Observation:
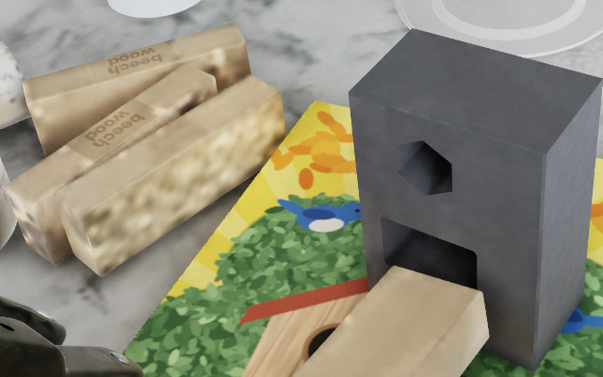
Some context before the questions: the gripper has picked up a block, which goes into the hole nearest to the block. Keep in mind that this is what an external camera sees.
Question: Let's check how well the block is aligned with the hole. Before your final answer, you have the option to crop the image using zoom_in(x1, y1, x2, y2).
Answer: zoom_in(340, 157, 560, 377)
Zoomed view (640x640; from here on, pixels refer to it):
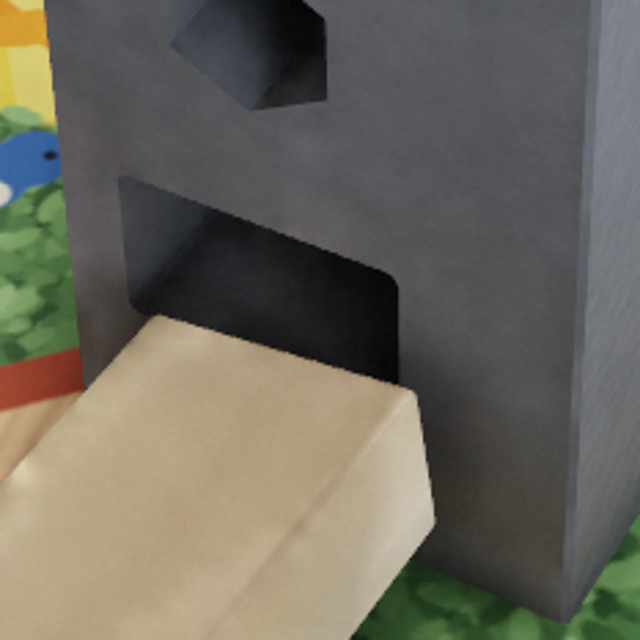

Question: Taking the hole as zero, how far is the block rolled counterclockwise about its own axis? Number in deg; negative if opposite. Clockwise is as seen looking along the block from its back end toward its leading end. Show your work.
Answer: Across its leading end, its midline runs from [168, 375] to [430, 456]
Matched to the hole, that would run from [166, 361] to [431, 471]
So it's rolled about 8° counterclockwise
Answer: 8

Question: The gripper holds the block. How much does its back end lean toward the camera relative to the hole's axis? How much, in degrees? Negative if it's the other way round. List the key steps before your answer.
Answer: If it were straight, the block would be seen about 55° from end-on
It's seen about 54° from end-on
Its back end leans 55 - 54 = 1° toward the camera, so its leading end points away from the camera
Answer: 1

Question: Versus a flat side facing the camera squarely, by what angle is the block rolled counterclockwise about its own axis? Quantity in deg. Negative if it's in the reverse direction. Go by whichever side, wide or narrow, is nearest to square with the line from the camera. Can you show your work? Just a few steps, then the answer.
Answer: Across its leading end, its midline runs from [168, 375] to [430, 456]
Square to the camera, that would run from [176, 320] to [416, 510]
So it's rolled about 33° counterclockwise
Answer: 33

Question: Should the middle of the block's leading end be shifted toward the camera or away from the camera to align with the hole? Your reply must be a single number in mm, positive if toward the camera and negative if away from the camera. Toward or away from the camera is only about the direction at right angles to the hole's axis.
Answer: 4.3

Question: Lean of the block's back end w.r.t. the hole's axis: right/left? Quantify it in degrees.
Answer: left, 1°

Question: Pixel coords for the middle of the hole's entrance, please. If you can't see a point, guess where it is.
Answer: [257, 293]

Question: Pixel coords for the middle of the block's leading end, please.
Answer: [295, 414]

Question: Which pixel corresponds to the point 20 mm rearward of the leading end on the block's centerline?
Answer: [166, 577]

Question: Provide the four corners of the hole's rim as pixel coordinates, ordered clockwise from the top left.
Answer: [117, 171], [398, 276], [399, 416], [129, 308]

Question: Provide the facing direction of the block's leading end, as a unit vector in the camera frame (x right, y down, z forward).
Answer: [0.58, -0.57, 0.58]

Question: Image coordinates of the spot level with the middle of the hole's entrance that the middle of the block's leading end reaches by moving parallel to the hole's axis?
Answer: [320, 380]
